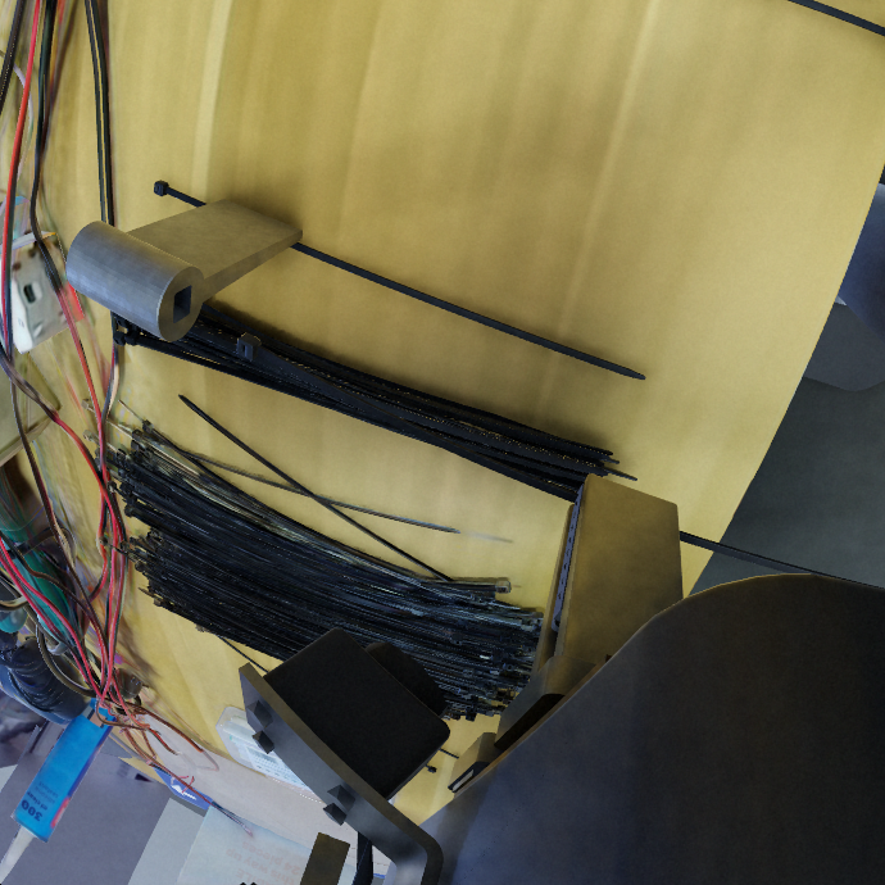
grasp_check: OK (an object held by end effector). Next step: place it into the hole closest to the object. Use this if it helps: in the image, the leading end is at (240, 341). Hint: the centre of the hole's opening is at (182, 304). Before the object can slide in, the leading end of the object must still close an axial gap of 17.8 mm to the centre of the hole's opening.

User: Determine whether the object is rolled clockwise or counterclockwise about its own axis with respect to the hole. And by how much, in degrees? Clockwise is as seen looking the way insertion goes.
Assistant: Can't tell exactly from this view: probably between 11° clockwise and 19° counterclockwise. A closer look or another angle would help.
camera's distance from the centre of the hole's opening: 16.1 cm
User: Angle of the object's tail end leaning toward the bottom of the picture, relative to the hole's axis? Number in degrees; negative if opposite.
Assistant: 4
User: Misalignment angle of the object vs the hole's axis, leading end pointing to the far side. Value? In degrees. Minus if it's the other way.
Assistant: 1
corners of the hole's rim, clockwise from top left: (174, 294), (191, 284), (189, 313), (173, 324)
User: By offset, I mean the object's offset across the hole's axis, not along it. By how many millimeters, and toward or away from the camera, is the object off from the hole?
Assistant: 5 mm away from the camera.
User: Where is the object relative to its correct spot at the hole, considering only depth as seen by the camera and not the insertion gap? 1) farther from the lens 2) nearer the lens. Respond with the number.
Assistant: 1
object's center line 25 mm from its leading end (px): (321, 386)
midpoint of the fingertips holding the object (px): (621, 509)
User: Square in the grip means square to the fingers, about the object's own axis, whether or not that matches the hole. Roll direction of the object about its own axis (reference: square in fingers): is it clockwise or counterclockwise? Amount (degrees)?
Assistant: Can't tell exactly from this view: probably between 5° clockwise and 25° counterclockwise. A closer look or another angle would help.
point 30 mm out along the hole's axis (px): (276, 348)
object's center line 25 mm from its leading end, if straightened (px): (324, 379)
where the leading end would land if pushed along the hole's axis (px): (187, 316)
